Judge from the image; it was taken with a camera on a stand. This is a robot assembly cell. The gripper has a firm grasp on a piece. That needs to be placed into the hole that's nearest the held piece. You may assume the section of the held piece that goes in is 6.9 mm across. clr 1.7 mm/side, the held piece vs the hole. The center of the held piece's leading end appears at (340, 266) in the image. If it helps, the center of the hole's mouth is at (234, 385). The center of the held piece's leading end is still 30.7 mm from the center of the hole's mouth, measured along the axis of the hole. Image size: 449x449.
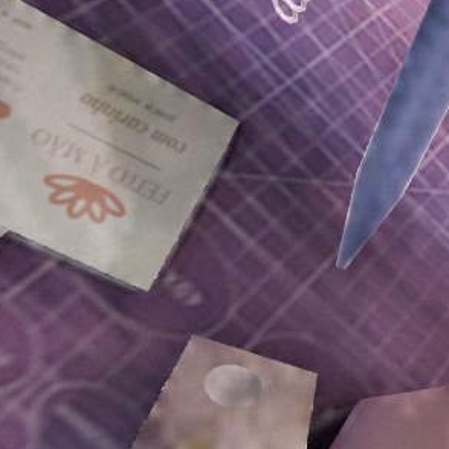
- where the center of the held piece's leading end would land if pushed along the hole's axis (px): (281, 390)
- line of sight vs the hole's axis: 41°
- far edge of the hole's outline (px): (243, 367)
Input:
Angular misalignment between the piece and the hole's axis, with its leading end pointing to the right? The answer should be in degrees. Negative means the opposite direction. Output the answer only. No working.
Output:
0
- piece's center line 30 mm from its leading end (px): (438, 60)
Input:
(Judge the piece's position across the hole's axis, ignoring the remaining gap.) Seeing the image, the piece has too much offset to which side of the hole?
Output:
The right
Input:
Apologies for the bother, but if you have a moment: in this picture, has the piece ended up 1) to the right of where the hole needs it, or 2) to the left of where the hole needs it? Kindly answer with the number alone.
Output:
1
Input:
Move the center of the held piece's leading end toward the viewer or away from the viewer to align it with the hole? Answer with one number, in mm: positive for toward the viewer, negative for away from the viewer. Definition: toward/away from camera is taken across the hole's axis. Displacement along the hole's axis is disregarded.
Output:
3.0
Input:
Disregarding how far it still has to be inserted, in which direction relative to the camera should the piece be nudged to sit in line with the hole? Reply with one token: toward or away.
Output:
toward
